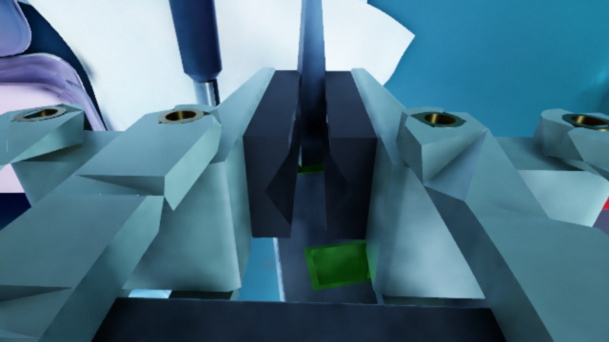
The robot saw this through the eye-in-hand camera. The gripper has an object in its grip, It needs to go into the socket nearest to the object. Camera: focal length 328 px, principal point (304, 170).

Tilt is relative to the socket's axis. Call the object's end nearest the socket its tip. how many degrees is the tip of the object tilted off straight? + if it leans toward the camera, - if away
+5°

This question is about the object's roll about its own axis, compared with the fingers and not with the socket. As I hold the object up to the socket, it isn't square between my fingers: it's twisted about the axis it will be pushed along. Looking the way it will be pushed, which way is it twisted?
Counterclockwise

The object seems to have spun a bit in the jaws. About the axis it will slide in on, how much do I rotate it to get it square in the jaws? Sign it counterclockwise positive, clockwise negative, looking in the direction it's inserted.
-26°

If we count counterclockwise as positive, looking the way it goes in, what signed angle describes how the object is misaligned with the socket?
15°

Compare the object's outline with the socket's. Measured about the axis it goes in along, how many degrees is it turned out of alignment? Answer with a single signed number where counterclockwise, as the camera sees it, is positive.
+15 degrees

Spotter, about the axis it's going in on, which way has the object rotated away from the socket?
Counterclockwise
